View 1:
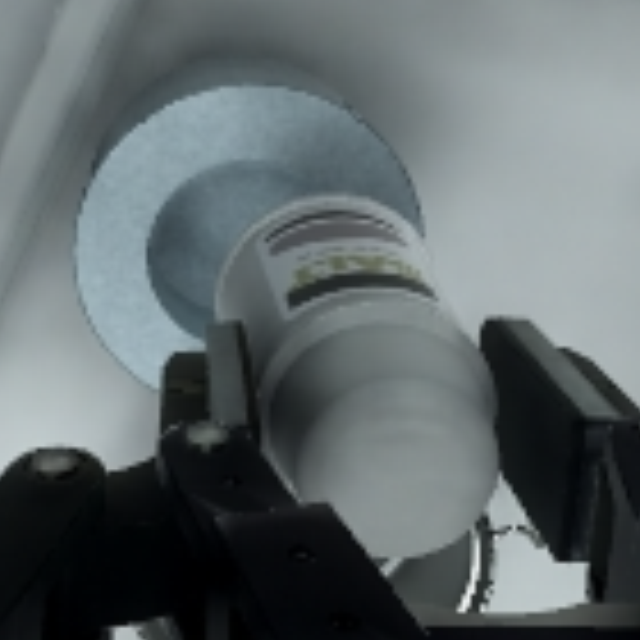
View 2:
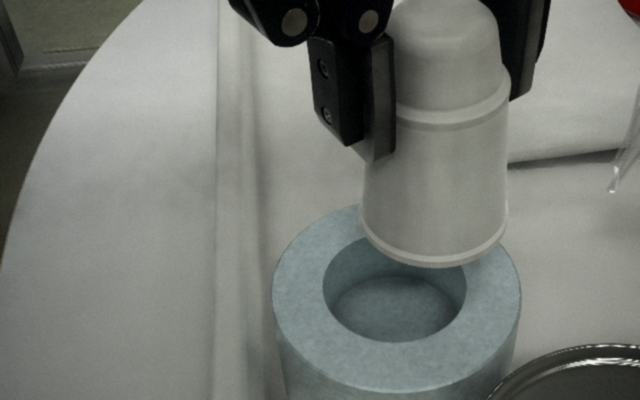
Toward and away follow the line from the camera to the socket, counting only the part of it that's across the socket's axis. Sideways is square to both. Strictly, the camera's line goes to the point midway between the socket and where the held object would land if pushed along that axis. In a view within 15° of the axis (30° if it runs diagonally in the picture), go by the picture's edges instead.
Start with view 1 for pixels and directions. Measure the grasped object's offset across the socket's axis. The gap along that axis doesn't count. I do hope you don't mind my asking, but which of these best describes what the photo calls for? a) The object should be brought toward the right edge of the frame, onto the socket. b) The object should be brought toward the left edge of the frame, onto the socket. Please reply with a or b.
b

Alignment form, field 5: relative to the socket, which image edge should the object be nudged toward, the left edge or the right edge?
Left edge

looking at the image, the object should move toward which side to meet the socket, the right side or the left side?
the left side

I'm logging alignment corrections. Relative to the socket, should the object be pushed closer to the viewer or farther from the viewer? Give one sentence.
It should be pushed closer to the viewer.
